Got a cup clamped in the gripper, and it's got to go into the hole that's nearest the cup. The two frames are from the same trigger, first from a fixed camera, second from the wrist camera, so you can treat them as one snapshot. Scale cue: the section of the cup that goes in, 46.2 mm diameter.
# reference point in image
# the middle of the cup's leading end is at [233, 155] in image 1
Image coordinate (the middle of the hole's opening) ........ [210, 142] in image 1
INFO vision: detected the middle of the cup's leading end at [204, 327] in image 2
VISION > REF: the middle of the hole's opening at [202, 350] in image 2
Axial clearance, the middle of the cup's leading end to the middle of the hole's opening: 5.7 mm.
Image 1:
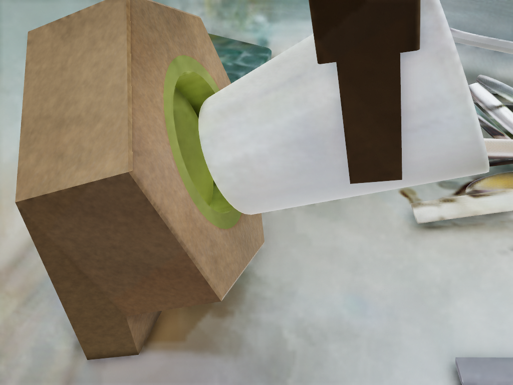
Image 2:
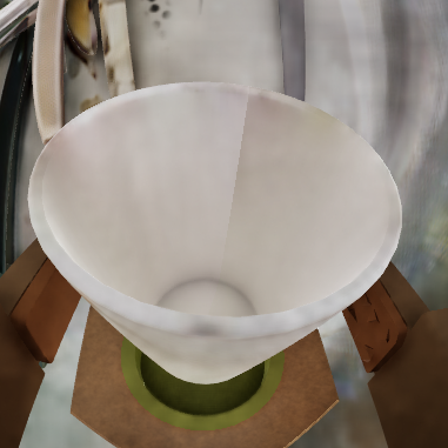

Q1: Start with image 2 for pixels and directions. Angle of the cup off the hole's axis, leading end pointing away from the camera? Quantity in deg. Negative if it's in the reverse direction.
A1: 7
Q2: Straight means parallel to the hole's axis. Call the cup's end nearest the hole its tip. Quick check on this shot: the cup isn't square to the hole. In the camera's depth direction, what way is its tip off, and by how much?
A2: Away from the camera, 7°
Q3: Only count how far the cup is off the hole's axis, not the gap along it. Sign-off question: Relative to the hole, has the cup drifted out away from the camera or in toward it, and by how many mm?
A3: Out away from the camera, 7 mm
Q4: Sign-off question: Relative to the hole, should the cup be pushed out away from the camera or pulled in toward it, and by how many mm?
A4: In toward the camera, 7 mm
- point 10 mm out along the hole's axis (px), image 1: [236, 135]
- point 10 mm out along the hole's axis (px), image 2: [202, 338]
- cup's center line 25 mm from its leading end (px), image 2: [207, 296]
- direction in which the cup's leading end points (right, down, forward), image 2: [-0.05, 0.71, 0.71]
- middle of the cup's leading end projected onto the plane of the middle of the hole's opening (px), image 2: [204, 333]
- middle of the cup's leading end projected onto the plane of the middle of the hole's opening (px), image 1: [218, 159]
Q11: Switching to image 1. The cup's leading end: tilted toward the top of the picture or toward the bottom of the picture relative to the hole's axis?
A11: down
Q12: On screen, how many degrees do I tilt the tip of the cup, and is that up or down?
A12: 6°, up
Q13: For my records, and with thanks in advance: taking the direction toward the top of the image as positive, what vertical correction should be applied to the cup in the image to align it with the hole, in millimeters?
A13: +7 mm
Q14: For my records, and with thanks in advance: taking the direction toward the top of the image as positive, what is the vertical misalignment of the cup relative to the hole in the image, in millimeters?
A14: -7 mm
